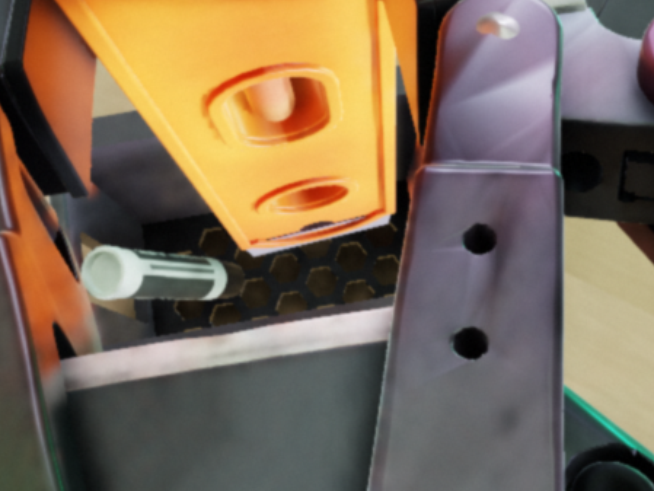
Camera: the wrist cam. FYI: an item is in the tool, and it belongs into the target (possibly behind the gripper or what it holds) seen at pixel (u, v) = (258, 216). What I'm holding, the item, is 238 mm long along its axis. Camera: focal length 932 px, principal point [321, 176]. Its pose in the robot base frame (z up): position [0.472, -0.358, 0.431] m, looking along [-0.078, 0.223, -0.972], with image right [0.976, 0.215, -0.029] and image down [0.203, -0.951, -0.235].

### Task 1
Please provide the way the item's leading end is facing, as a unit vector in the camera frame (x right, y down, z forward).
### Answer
[0.04, 0.26, 0.97]
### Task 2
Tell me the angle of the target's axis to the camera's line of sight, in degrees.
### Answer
12
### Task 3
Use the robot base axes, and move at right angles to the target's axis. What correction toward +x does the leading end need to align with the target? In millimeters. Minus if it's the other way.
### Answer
-20.3
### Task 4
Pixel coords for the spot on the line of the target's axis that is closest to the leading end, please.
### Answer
[252, 203]
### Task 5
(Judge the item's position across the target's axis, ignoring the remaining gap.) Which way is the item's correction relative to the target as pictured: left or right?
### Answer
Left
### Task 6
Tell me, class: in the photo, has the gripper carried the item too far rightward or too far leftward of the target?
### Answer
It has carried it too far rightward.
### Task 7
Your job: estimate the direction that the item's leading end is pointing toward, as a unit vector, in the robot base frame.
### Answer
[0.02, -0.02, -1.00]
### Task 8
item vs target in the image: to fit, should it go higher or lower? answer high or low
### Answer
high
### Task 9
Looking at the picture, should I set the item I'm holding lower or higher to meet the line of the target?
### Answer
higher
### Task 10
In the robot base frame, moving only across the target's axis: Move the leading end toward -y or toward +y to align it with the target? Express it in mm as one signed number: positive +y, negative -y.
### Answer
3.0
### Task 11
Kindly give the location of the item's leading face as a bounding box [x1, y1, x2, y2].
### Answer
[244, 196, 387, 258]
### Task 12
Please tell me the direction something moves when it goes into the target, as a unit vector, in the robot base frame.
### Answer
[0.00, 0.00, -1.00]
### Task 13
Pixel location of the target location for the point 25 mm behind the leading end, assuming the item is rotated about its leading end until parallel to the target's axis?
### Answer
[312, 210]
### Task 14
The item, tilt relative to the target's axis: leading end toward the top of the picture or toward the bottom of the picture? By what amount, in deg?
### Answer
1 degree down
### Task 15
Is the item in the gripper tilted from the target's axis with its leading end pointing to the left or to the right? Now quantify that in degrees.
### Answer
1 degree right
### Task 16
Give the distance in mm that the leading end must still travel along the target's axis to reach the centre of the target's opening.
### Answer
Hard to tell from nearly end-on: probably 0 to 32 mm. A side view would settle it.
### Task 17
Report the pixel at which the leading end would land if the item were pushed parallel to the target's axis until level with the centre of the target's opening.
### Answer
[318, 238]
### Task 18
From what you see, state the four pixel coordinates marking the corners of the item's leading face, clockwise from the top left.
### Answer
[244, 230], [380, 196], [387, 224], [250, 258]
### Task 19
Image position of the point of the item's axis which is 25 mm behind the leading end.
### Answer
[311, 208]
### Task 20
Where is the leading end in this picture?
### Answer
[315, 227]
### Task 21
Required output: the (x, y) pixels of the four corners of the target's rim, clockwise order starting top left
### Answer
[57, 153], [429, 89], [469, 282], [78, 350]
